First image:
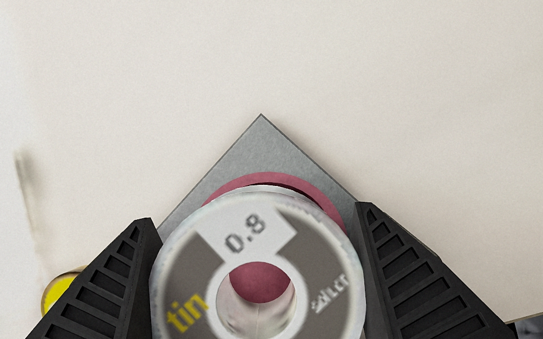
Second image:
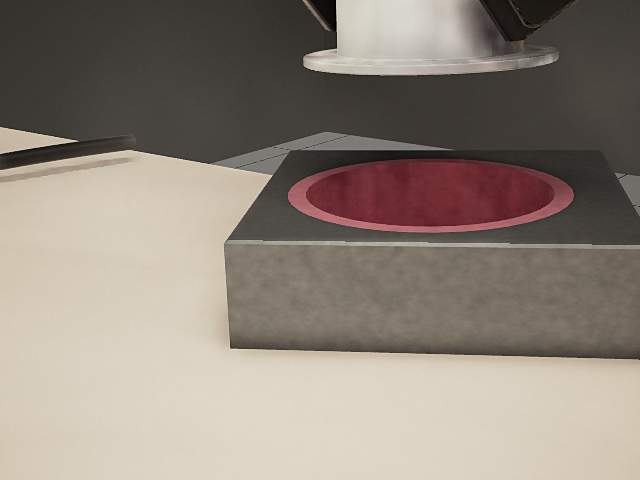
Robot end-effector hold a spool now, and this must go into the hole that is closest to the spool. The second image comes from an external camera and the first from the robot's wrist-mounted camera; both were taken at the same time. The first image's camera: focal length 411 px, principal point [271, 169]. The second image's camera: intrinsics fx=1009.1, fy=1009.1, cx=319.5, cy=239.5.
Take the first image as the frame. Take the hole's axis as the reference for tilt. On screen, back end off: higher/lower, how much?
Lower, 1.8°
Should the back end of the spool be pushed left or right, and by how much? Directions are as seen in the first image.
Left, 3.6°
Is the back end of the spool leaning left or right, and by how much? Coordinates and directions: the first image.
Right, 3.6°
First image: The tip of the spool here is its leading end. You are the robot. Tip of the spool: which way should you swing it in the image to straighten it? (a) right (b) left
a
